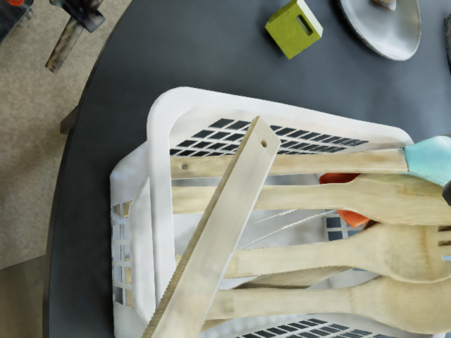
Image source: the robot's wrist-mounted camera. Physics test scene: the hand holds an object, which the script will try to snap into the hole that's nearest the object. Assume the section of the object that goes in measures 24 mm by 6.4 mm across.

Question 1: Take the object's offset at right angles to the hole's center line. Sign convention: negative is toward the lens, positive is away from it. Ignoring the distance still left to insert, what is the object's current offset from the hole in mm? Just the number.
2.7
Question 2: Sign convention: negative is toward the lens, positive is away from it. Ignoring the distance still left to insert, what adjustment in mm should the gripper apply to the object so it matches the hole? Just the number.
-2.7
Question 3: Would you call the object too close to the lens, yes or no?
No
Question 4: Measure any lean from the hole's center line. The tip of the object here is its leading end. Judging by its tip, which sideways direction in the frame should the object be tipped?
Left
